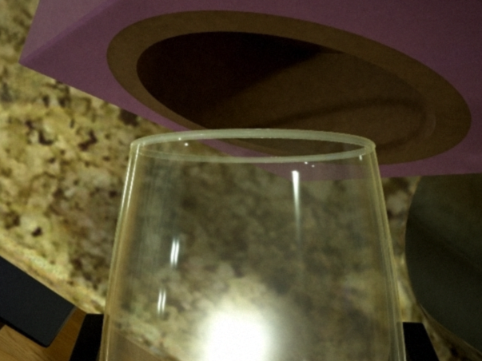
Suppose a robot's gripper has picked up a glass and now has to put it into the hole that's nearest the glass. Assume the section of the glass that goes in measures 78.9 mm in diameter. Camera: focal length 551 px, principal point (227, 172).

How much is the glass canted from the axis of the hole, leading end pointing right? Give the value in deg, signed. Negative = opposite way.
-13
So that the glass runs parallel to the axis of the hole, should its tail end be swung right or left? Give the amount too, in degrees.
left, 13°
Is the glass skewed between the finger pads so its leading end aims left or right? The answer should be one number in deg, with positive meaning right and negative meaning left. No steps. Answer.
-2
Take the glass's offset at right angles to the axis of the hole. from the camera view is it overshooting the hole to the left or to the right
to the left
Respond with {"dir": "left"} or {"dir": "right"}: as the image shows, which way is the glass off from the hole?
{"dir": "left"}
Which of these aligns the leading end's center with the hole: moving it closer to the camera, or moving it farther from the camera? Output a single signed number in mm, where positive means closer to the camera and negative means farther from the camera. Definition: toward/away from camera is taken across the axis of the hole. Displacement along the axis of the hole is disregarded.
10
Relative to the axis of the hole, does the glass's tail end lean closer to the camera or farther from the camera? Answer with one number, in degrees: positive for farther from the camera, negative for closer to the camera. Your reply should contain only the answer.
10
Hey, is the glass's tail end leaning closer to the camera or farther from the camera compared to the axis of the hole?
farther
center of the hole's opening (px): (280, 107)
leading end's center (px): (251, 146)
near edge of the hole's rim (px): (299, 39)
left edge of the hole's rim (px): (138, 76)
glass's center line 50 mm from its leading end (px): (251, 323)
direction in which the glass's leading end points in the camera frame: [0.00, -1.00, 0.07]
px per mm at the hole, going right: 3.7
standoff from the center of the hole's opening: 9 mm
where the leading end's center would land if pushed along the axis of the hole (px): (258, 116)
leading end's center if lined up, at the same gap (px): (273, 139)
